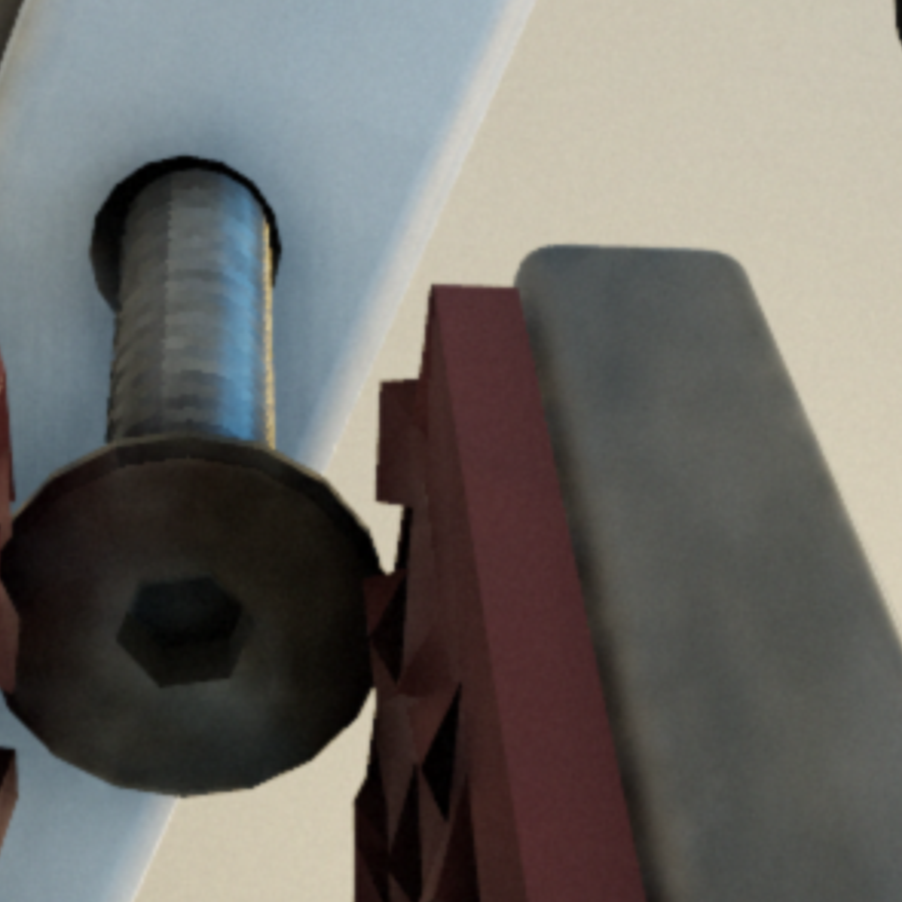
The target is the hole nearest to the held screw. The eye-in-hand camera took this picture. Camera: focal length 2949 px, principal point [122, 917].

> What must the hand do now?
Tilt the held screw's tail end 6° towards the camera, pivoting on its leading end. Shift the held screw 1 mm away from the camera. Then guide it straight in.
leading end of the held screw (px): [195, 233]
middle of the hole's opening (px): [185, 251]
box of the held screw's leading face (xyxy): [121, 163, 268, 302]
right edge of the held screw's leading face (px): [269, 232]
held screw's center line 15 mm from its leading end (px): [190, 439]
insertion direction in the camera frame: [0.01, -0.48, 0.88]
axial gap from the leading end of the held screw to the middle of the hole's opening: 3 mm
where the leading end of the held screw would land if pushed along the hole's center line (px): [194, 207]
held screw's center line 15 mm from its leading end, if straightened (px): [199, 384]
